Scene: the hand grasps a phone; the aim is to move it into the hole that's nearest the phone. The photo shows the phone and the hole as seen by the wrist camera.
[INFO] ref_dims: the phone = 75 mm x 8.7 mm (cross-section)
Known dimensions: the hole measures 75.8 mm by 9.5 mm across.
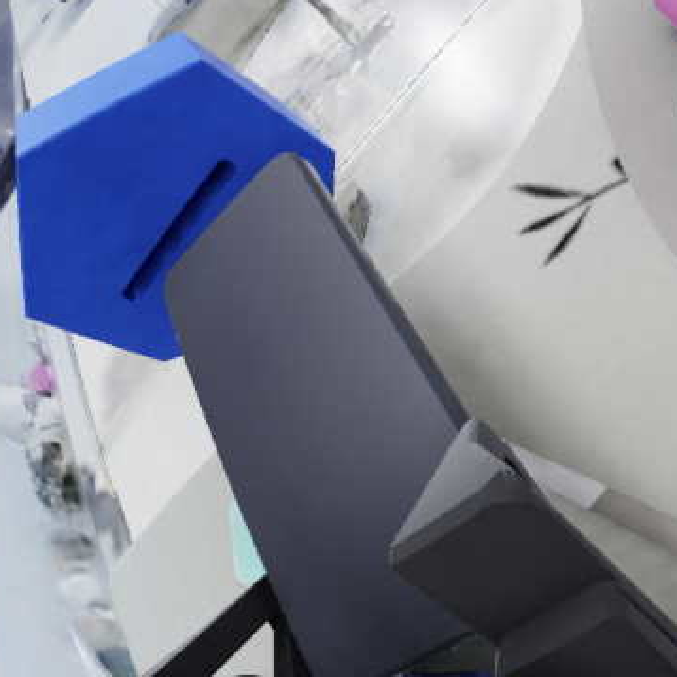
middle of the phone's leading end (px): (224, 217)
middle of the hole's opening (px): (176, 233)
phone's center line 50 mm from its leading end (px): (271, 320)
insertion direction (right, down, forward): [-0.46, -0.61, 0.65]
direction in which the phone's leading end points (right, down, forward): [-0.43, -0.71, 0.55]
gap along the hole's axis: 27.7 mm
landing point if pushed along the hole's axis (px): (205, 180)

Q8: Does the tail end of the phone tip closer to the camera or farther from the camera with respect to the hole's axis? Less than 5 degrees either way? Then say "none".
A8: farther

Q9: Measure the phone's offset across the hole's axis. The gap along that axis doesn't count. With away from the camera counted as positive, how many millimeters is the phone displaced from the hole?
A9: -17.7 mm

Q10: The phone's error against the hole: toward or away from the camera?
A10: Toward

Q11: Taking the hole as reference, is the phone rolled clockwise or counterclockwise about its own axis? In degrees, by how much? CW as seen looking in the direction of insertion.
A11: clockwise, 1 degree

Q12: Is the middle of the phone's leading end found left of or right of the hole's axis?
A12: right

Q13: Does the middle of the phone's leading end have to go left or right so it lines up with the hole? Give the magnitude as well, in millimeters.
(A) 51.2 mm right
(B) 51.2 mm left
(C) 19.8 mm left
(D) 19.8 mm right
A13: C
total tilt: 8 degrees
